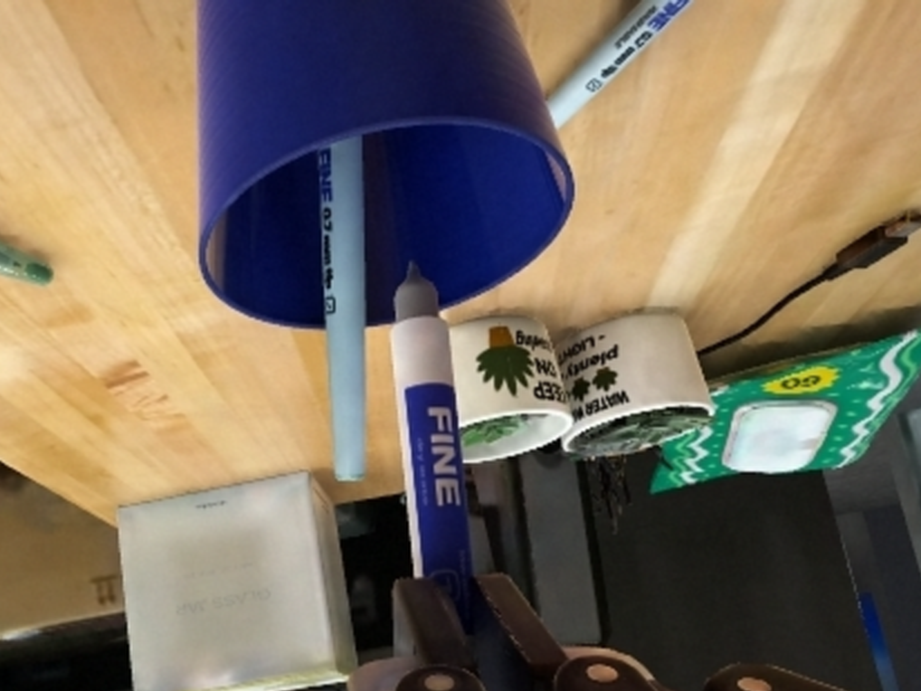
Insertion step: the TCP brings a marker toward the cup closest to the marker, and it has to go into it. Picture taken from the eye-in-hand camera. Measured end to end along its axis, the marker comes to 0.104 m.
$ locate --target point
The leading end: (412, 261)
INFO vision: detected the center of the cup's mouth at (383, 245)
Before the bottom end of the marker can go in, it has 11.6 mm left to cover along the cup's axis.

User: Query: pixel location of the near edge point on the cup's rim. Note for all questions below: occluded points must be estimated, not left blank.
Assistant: (361, 135)
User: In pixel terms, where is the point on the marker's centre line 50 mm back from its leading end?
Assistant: (435, 498)
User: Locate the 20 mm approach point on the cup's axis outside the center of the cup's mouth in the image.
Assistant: (398, 328)
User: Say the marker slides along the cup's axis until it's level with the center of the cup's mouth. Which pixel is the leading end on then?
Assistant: (403, 210)
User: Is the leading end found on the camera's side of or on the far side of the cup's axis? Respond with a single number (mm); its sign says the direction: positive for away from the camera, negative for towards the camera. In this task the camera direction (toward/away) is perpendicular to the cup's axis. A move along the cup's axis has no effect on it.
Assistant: -11.8
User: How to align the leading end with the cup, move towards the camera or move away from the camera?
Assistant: Away
